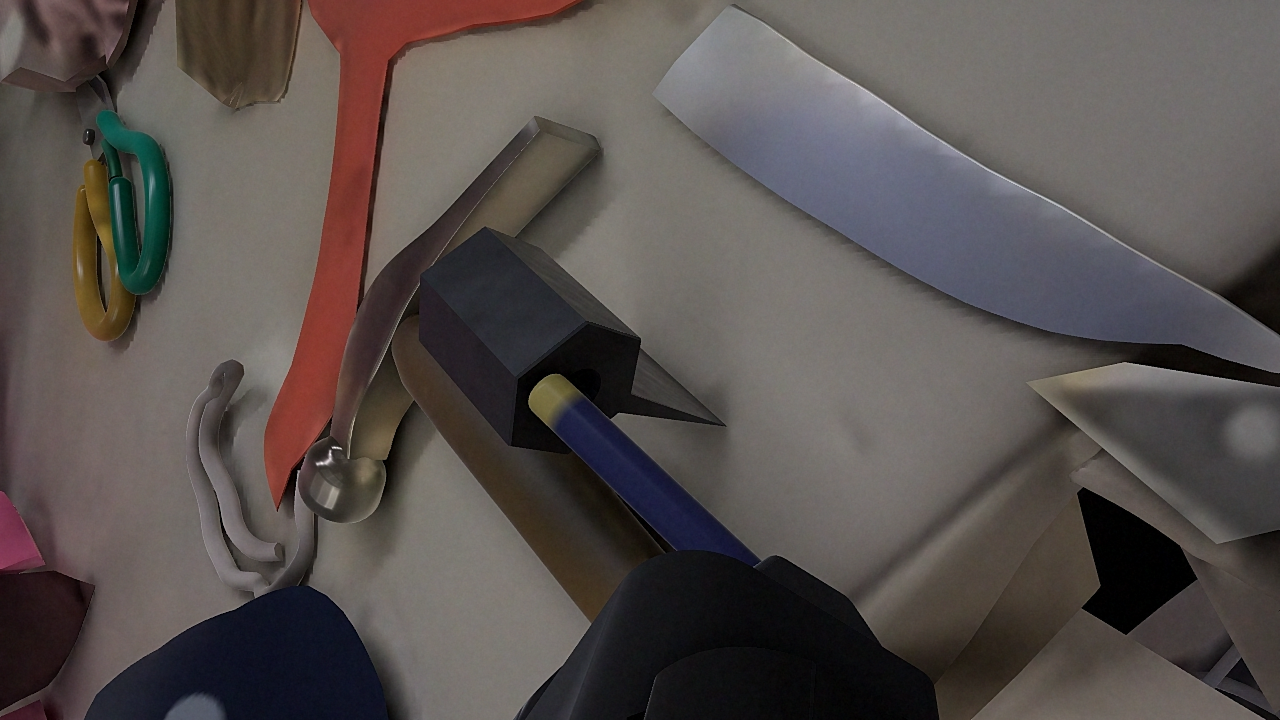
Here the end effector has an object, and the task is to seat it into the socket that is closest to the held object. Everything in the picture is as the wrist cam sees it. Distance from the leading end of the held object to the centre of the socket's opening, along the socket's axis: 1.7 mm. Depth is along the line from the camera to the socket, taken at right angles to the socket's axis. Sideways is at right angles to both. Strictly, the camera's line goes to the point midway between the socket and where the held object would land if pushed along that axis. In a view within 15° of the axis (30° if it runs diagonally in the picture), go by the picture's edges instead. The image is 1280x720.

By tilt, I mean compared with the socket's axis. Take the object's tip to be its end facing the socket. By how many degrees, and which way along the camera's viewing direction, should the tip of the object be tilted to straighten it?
14° away from the camera
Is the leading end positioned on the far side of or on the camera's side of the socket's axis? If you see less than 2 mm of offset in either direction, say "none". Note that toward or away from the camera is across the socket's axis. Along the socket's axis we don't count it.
Camera's side
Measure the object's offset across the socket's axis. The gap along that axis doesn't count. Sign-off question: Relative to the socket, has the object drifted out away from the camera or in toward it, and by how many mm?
In toward the camera, 9.7 mm
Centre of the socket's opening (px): (577, 392)
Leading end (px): (542, 388)
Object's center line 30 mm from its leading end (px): (667, 507)
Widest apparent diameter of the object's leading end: 46 px
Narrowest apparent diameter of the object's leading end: 19 px
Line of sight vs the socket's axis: 53°
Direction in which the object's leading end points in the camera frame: [-0.70, -0.62, 0.37]
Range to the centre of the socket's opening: 16.8 cm
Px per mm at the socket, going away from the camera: 3.4
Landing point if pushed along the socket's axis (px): (537, 383)
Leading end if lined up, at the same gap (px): (582, 397)
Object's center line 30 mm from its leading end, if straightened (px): (648, 500)
